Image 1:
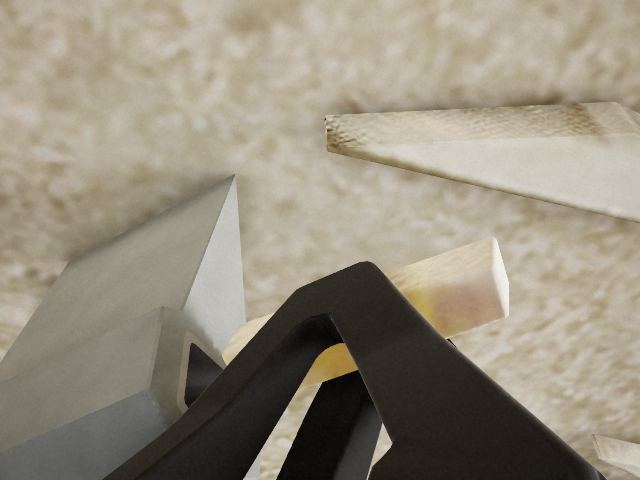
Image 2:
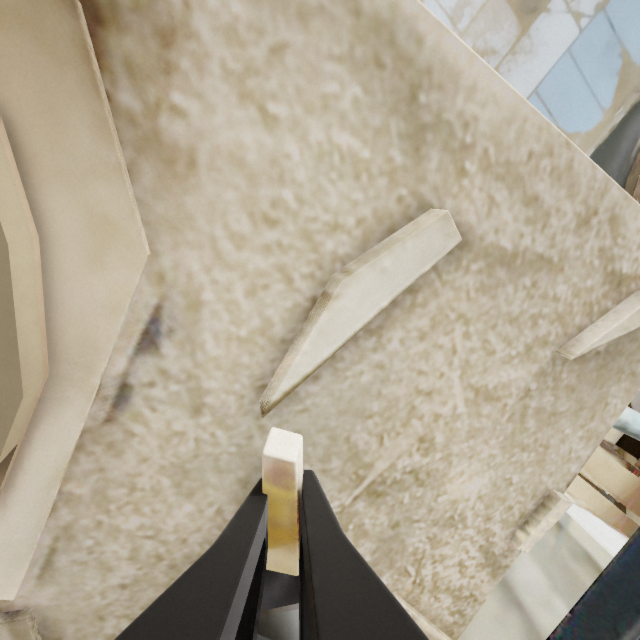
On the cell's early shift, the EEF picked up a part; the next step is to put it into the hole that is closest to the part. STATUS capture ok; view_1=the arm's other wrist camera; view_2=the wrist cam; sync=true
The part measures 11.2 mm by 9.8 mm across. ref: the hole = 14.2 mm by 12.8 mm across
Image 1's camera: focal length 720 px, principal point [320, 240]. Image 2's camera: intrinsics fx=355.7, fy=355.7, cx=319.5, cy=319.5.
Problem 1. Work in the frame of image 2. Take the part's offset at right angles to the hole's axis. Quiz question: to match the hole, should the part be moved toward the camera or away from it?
Toward it
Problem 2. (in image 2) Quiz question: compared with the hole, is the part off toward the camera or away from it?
Away from it
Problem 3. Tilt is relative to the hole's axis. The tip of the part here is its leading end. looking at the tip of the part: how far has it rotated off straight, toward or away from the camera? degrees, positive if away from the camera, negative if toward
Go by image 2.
+5.9°
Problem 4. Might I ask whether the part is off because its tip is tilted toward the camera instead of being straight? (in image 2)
No
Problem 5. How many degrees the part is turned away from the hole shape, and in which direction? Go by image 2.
21.1° clockwise
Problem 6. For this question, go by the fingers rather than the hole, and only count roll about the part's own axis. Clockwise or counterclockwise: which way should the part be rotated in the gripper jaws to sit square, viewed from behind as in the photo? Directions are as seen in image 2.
Counterclockwise
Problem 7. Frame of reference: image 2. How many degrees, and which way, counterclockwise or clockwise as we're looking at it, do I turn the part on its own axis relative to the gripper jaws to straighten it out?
9.6 degrees counterclockwise
